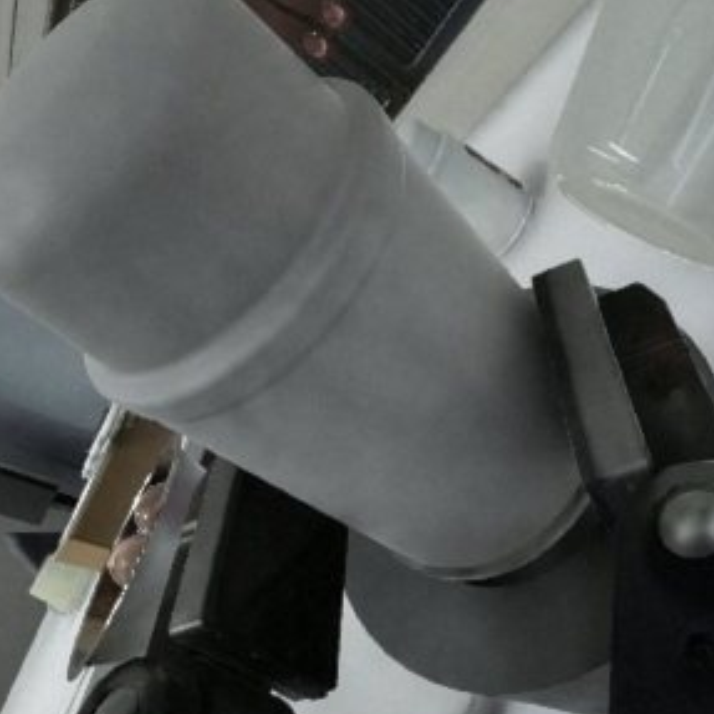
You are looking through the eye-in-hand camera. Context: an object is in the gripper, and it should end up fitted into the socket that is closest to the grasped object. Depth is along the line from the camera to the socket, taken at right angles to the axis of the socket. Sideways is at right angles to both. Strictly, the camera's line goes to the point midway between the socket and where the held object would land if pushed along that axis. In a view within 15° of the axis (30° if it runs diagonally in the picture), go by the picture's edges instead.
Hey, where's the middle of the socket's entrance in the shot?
[502, 461]
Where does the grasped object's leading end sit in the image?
[481, 446]
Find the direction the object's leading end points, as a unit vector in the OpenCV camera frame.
[0.46, 0.40, 0.79]
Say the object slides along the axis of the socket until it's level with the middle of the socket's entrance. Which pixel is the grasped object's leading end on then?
[513, 473]
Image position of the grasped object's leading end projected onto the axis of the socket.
[470, 434]
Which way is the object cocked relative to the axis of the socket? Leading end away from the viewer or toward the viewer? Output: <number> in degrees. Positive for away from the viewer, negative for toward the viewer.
+1
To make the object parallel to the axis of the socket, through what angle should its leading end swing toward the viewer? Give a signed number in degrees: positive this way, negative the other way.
+1
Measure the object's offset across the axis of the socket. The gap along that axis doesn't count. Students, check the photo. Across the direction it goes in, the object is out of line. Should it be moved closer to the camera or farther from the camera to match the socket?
Farther
